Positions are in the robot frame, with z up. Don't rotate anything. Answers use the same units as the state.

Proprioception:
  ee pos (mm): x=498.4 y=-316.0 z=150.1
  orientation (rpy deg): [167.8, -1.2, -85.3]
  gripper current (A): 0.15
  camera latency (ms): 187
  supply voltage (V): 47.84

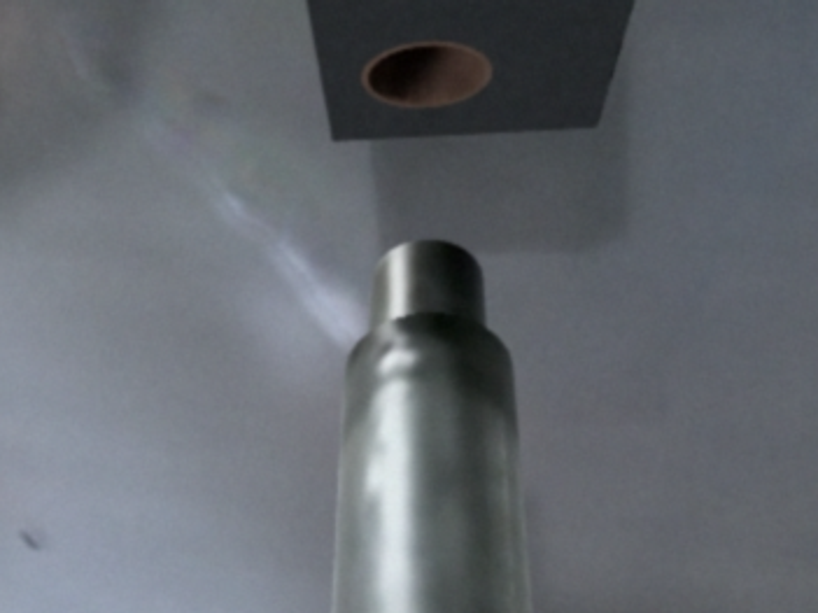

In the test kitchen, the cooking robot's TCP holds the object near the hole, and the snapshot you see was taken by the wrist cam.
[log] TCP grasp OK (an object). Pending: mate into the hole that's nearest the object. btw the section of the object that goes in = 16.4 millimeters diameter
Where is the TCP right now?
x=498.4 y=-316.0 z=150.1

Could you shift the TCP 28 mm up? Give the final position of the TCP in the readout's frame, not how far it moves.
x=498.4 y=-316.0 z=178.1
